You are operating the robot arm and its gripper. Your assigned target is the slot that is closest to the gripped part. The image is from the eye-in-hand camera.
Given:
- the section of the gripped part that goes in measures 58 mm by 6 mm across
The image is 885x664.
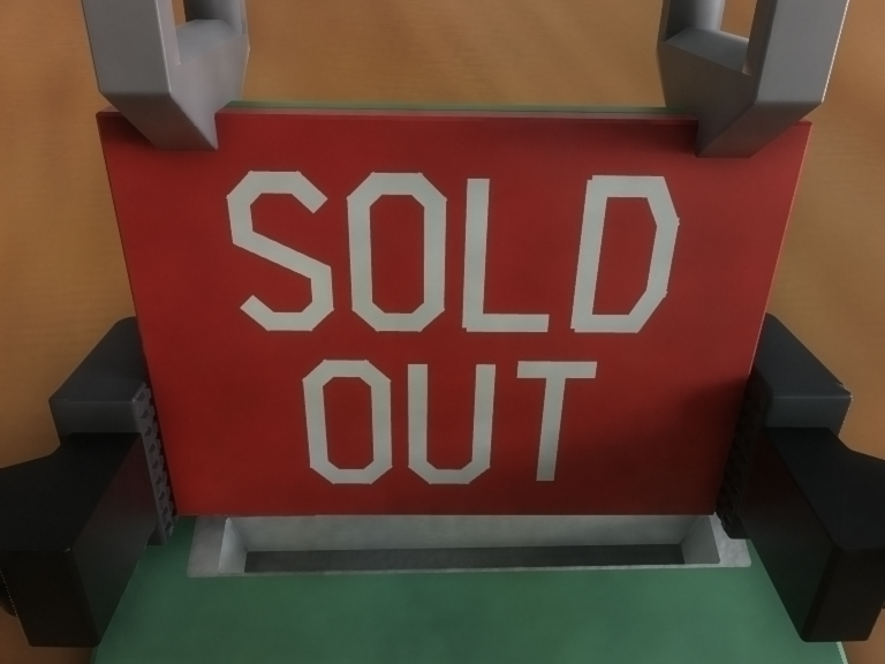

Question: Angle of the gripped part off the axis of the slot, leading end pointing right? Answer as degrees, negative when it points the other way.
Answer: 2
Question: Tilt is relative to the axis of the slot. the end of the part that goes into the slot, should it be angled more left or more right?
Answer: left
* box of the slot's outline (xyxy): [217, 509, 721, 573]
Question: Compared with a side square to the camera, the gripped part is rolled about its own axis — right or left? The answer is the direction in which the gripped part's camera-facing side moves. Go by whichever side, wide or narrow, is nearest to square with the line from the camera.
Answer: right
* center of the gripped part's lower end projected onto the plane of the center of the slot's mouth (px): (446, 526)
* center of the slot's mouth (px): (469, 540)
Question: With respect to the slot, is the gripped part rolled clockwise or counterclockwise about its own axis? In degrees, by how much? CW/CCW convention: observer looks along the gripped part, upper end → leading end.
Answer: 1° clockwise
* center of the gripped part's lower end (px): (447, 498)
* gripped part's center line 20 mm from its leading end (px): (451, 340)
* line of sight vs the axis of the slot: 20°
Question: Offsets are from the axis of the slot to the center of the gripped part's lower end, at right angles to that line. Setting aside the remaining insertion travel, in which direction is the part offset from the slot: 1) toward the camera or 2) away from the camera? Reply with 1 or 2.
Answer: 2
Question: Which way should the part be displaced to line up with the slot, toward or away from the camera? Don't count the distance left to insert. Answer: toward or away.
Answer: toward
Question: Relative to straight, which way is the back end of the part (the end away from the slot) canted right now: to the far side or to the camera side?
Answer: Far side
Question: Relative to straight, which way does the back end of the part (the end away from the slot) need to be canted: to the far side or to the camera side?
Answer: Camera side
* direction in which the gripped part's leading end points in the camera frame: [-0.02, 0.88, 0.47]
